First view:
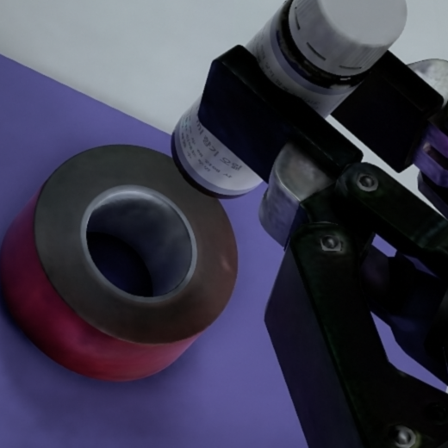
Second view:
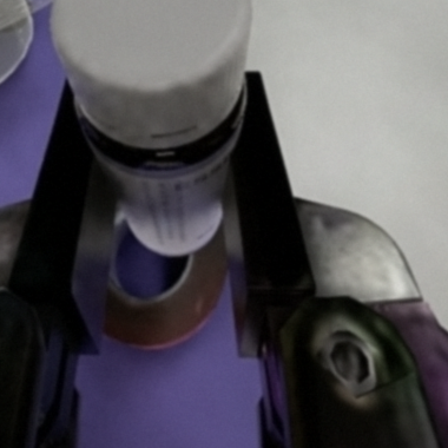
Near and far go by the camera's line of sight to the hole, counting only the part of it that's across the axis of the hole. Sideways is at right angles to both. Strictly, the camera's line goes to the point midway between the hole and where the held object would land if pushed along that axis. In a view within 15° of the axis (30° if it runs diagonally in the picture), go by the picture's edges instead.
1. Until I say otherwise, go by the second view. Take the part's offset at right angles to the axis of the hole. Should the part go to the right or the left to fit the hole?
It should go to the left.
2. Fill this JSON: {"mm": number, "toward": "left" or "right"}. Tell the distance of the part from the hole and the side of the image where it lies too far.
{"mm": 9.7, "toward": "right"}
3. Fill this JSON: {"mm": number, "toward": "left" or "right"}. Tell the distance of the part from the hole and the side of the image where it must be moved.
{"mm": 9.7, "toward": "left"}
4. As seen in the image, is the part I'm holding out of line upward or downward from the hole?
upward
